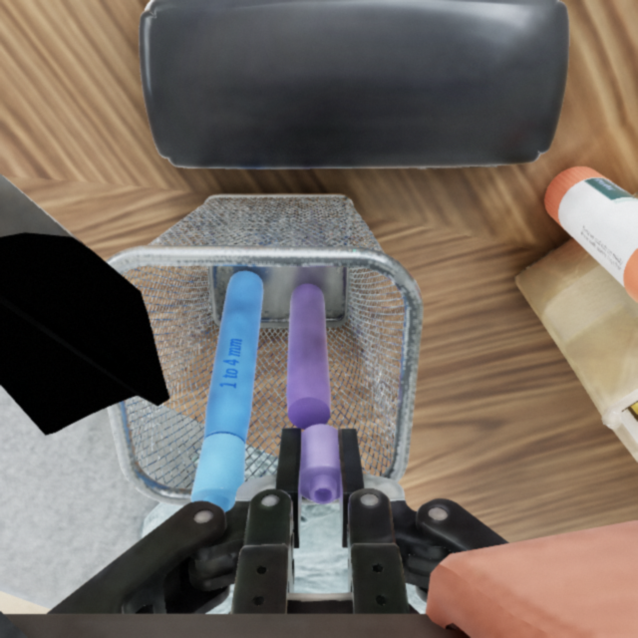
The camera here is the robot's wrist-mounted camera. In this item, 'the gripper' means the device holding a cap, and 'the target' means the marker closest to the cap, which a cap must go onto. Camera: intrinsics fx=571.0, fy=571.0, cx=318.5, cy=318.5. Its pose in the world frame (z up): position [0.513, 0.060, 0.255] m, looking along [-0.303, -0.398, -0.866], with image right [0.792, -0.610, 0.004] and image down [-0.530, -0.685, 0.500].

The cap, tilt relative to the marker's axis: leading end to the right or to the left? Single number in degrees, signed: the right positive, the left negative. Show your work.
Leading end at (320, 439)
20 mm back along its center line: (322, 481)
If it were straight, that would be at (321, 481)
The difference has a component of 0.8 px to the right
At about 3.03 px/mm, that's 0.8 / 3.03 = 0.3 mm
Its rear end leans asin(0.3 / 20) = 1° that way, so its leading end points to the left
Final answer: -1

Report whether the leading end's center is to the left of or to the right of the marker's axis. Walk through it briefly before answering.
Leading end at (320, 439), marker at (309, 414)
Gap along the axis ≈ 6.0 mm
Pushed straight on, it lands at (320, 428)
Its miss has a component of 11.9 px to the right
Scale that way ≈ 2.73 px/mm
Offset = 11.9 / 2.73 = 4.4 mm
Final answer: right

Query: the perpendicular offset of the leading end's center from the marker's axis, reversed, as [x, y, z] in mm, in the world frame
[0.8, 8.1, 0.0]

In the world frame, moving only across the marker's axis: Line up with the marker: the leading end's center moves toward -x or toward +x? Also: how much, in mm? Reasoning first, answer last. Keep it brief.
Move to the right ≈ -4.4 mm, along [0.79, -0.62, 0.00]
Move further from the camera ≈ -6.9 mm, along [-0.62, -0.79, 0.00]
x: -4.4 × 0.79 + -6.9 × -0.62 = 0.8 mm
Final answer: 0.8 mm +x

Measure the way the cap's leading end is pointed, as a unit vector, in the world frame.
[0.00, 0.02, -1.00]

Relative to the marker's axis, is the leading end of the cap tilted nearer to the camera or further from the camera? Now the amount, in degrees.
1 degree nearer

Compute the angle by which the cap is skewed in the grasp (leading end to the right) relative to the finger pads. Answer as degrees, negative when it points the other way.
-1

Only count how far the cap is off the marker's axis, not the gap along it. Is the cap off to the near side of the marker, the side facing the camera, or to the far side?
far

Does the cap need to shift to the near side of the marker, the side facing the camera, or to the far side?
near

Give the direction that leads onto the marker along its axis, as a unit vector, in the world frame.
[0.00, 0.00, -1.00]

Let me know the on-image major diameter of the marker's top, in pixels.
43

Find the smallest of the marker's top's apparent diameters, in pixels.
33

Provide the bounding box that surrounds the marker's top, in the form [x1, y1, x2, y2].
[287, 396, 330, 430]

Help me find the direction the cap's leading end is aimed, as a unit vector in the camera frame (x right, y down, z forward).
[-0.02, -0.51, 0.86]

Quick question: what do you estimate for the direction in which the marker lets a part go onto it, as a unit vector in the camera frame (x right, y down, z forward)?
[0.00, -0.50, 0.87]

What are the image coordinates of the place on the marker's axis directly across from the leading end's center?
(308, 424)
